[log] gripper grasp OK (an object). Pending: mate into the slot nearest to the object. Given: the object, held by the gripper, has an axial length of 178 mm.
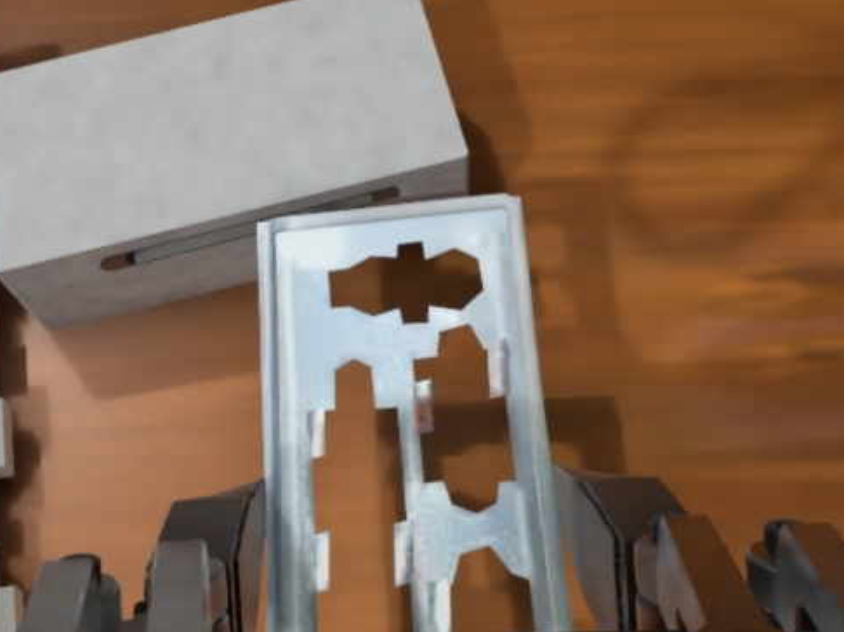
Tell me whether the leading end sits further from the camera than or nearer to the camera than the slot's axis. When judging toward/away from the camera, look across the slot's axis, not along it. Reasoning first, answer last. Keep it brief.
Leading end at (387, 203), slot at (249, 227)
Gap along the axis ≈ 10.6 mm
Pushed straight in, it lands at (373, 155)
Its miss has a component of 40.3 px nearer to the camera
Scale that way ≈ 2.09 px/mm
Offset = 40.3 / 2.09 = 19.3 mm
Final answer: Nearer
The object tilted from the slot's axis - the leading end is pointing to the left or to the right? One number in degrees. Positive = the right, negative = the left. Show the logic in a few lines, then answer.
Leading end at (387, 203)
50 mm back along its center line: (406, 464)
If it were straight, that would be at (457, 458)
The difference has a component of 50.5 px to the left
At about 5.77 px/mm, that's 50.5 / 5.77 = 8.8 mm
Its tail end leans asin(8.8 / 50) = 10° that way, so its leading end points to the right
Final answer: 10
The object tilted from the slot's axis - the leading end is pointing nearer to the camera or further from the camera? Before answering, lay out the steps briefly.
If it were straight, the object would be seen about 66° from end-on
It's seen about 65° from end-on
Its tail end leans 66 - 65 = 1° nearer to the camera, so its leading end points further from the camera
Final answer: Further
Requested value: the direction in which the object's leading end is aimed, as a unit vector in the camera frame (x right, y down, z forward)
[-0.04, -0.88, 0.48]
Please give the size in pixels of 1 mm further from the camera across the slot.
2.0
